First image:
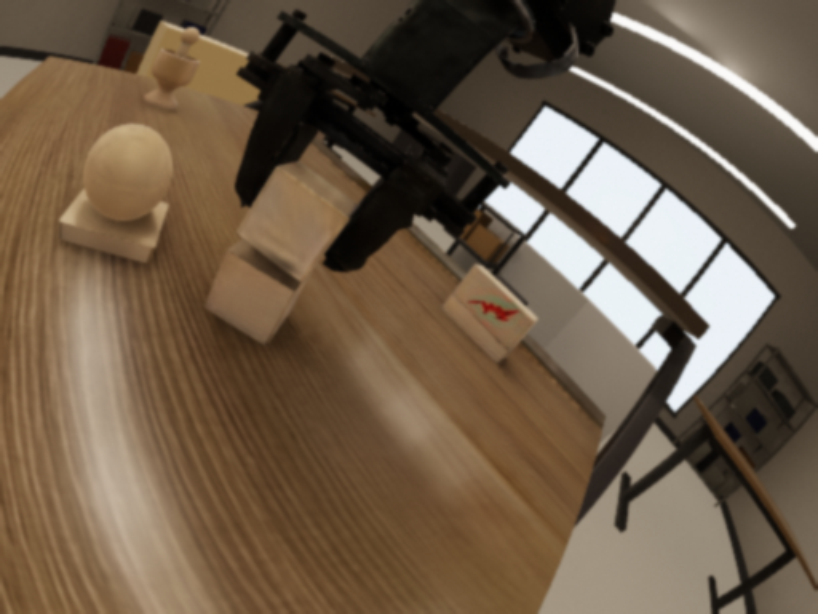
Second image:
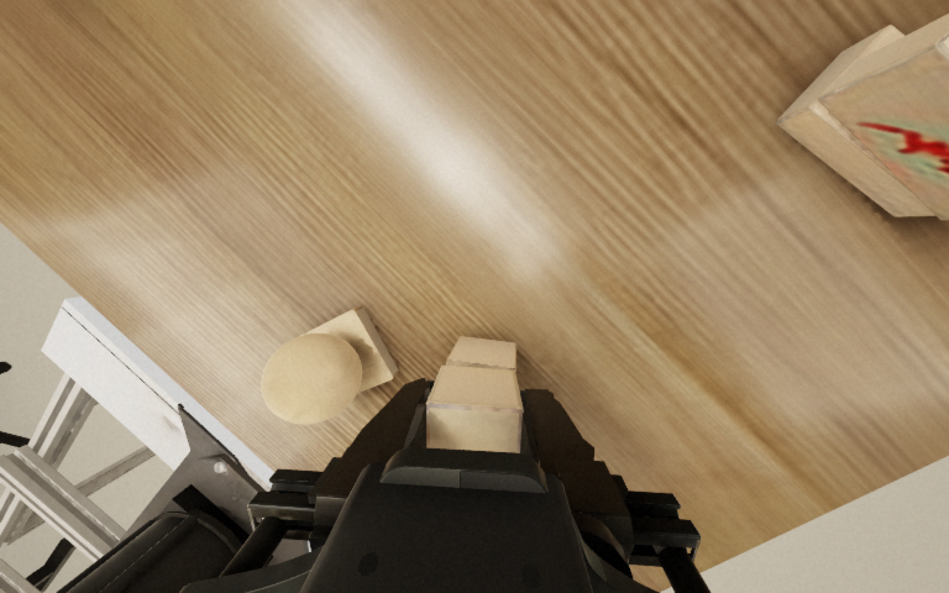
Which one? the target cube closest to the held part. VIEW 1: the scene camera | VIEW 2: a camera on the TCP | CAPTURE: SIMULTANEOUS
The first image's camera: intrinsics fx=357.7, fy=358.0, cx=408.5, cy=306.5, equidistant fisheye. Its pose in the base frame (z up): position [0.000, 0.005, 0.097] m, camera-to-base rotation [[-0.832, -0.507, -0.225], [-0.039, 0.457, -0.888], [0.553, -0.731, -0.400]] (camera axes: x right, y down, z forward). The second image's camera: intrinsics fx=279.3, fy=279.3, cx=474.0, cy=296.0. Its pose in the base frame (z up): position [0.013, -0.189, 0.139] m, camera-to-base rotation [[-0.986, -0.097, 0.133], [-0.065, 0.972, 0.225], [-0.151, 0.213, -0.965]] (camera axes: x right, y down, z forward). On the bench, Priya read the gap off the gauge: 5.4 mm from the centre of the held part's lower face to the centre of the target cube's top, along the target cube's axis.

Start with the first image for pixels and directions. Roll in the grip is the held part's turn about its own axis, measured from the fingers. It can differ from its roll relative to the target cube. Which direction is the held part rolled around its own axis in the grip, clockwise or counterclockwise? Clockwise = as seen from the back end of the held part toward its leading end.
Clockwise
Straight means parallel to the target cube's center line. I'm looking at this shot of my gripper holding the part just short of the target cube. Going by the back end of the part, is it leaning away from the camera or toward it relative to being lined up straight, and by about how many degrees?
Away from the camera, 3°
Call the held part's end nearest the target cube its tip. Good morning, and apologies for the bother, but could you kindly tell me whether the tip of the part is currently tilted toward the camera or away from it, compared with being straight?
Toward
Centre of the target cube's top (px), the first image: x=274, y=256
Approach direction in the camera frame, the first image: [-0.55, 0.73, 0.40]
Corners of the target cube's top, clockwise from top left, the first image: x=226, y=249, x=258, y=227, x=316, y=263, x=295, y=292
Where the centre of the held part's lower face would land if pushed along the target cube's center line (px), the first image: x=274, y=257
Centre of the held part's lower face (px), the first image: x=280, y=246
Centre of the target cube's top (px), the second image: x=478, y=393
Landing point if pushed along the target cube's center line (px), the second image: x=478, y=394
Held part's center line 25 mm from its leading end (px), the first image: x=315, y=193
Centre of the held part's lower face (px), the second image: x=476, y=401
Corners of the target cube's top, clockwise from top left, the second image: x=445, y=359, x=516, y=368, x=510, y=428, x=443, y=417
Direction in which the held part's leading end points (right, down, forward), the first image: [-0.63, 0.71, 0.31]
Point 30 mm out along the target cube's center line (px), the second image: x=465, y=443
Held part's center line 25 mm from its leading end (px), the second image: x=473, y=441
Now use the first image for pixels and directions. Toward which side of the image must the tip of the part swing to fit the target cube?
Right
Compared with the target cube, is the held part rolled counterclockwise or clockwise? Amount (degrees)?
Counterclockwise, 1°
